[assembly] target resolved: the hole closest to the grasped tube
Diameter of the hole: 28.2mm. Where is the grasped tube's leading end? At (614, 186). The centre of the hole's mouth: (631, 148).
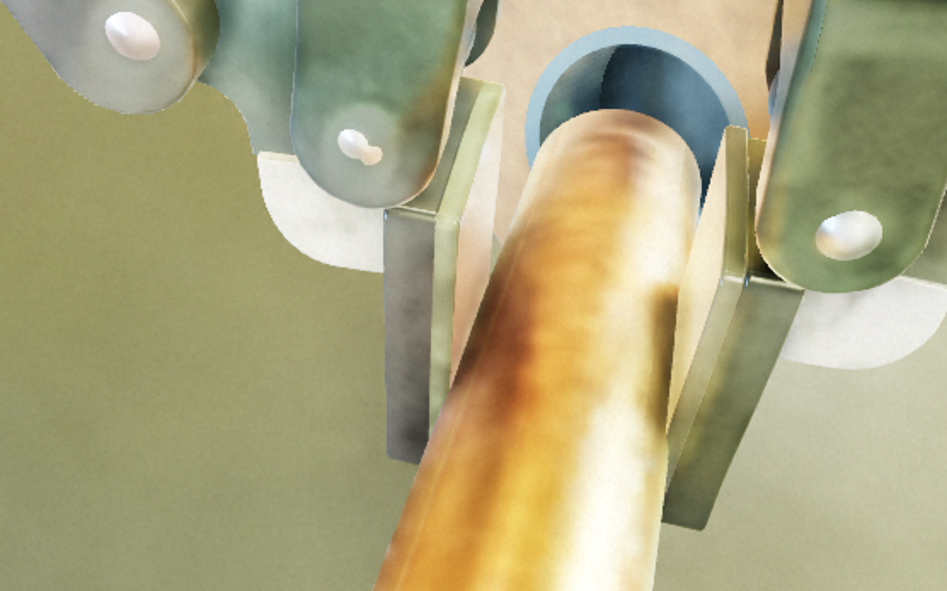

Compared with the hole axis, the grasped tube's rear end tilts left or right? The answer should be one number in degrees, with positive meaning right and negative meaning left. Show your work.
Leading end at (614, 186)
50 mm back along its center line: (553, 435)
If it were straight, that would be at (420, 344)
The difference has a component of 127.6 px right
At about 9.13 px/mm, that's 127.6 / 9.13 = 14.0 mm
Its rear end leans asin(14.0 / 50) = 16° that way, so its leading end points left
Answer: +16
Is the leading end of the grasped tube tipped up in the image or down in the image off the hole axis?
up
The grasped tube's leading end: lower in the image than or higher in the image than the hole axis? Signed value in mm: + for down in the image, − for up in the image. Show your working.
Leading end at (614, 186), hole at (631, 148)
Gap along the axis ≈ 4.1 mm
Pushed straight in, it lands at (626, 177)
Its miss has a component of 29.4 px down in the image
Scale that way ≈ 6.92 px/mm
Offset = 29.4 / 6.92 = 4.2 mm
Answer: +4.2
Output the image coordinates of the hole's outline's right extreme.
(732, 167)
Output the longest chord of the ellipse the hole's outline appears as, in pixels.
206 px
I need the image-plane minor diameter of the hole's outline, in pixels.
188 px
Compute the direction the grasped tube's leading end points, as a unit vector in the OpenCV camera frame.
[0.24, -0.61, 0.75]
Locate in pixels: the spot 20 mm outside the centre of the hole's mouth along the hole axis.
(569, 196)
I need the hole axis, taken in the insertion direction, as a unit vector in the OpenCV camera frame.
[0.51, -0.43, 0.74]
